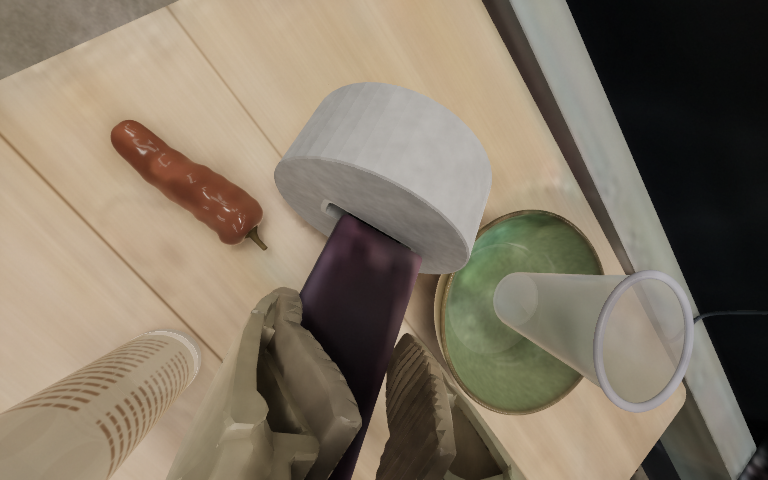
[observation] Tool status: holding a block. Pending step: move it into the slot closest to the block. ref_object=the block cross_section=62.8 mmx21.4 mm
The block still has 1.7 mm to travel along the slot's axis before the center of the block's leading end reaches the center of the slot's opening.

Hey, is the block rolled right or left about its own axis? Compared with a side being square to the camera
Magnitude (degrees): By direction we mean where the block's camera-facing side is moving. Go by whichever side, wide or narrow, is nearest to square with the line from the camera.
Right, 16°

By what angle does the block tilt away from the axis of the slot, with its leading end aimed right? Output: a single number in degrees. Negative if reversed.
-1

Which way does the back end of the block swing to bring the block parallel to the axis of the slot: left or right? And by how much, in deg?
Left, 1°

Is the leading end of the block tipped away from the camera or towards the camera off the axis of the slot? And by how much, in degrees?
Away, 5°

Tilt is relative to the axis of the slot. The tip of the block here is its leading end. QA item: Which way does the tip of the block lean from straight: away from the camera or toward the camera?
The tip leans 5° away from the camera.
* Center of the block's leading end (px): (380, 238)
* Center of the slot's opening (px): (367, 230)
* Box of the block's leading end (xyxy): [337, 211, 424, 261]
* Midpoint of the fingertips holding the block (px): (344, 325)
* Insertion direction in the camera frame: [0.39, -0.86, 0.34]
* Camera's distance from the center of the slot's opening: 17.6 cm
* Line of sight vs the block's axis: 65°
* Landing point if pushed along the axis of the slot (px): (381, 236)
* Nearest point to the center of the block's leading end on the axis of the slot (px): (366, 232)
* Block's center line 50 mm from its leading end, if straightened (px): (349, 307)
